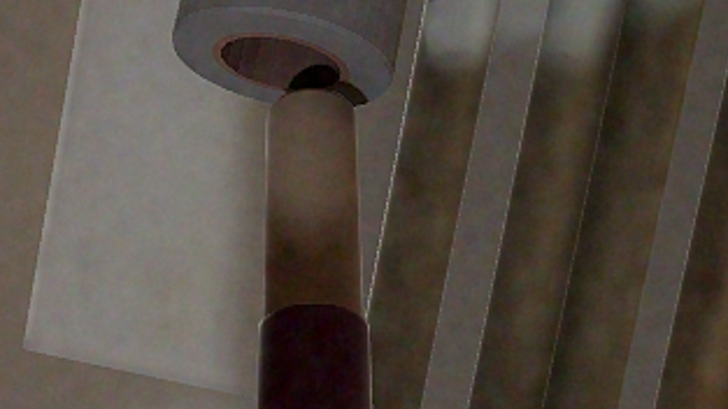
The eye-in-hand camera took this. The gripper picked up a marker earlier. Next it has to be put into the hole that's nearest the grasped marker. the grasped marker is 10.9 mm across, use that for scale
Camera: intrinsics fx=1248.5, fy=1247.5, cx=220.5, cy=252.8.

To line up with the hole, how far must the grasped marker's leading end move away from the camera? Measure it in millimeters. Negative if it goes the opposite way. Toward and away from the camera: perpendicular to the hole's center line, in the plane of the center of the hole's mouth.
-1.7
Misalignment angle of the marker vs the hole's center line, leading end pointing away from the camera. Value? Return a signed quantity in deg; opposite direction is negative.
16
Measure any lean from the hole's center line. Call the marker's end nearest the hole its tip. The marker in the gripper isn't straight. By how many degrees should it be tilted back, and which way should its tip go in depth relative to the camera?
16°, tip toward the camera
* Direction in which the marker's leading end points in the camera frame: [0.03, -0.87, 0.50]
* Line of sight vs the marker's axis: 54°
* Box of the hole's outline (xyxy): [221, 36, 340, 89]
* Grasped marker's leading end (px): (310, 111)
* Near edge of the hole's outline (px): (284, 39)
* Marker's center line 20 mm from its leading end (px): (312, 271)
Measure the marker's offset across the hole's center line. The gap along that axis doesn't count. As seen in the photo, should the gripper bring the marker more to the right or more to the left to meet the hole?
It should bring it more to the left.
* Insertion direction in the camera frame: [0.20, -0.95, 0.24]
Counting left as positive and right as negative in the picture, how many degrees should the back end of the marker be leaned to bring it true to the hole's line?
10°
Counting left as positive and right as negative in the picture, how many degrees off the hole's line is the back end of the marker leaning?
-10°
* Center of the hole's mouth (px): (280, 64)
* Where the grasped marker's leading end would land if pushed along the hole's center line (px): (317, 78)
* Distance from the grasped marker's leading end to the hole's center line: 4.6 mm
